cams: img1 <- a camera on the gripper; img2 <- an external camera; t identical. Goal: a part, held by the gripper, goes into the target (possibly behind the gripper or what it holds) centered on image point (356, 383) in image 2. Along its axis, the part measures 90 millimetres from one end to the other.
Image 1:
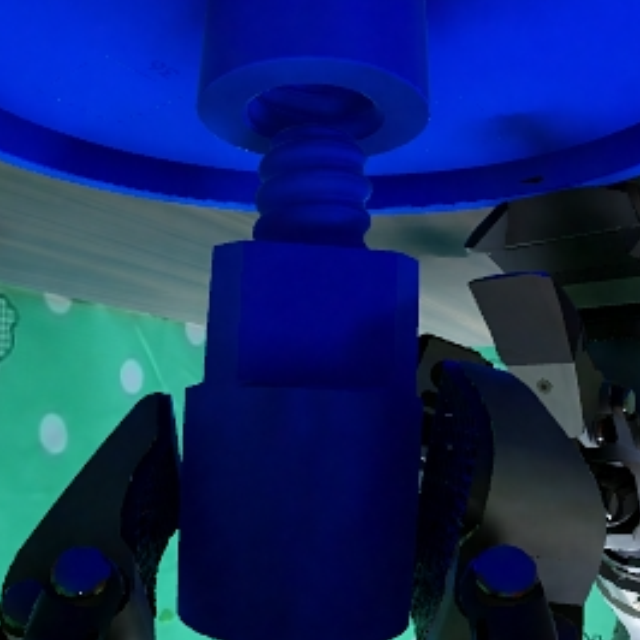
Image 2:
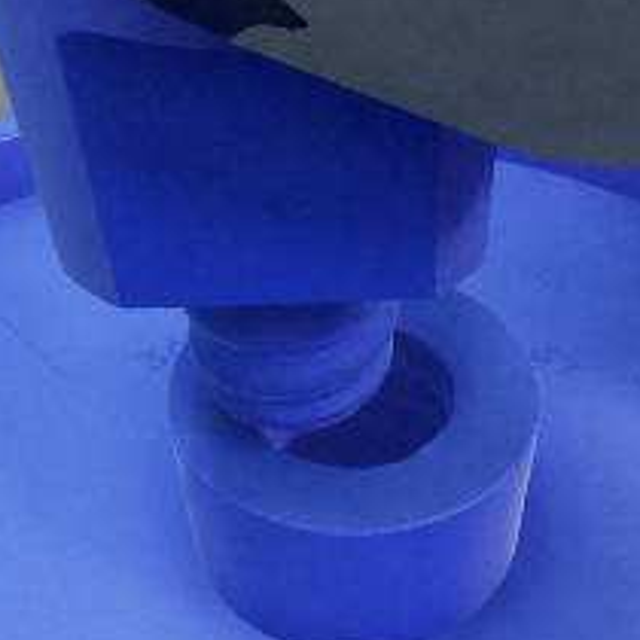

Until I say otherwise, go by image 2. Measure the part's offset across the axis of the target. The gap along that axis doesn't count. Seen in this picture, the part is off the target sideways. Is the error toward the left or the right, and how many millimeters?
Toward the left, 6.9 mm

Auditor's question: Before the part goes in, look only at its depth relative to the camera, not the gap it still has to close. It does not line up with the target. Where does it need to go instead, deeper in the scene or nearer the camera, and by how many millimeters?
Deeper in the scene, 1.2 mm

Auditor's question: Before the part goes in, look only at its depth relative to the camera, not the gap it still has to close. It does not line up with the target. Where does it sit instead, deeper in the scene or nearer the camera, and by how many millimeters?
Nearer the camera, 1.2 mm
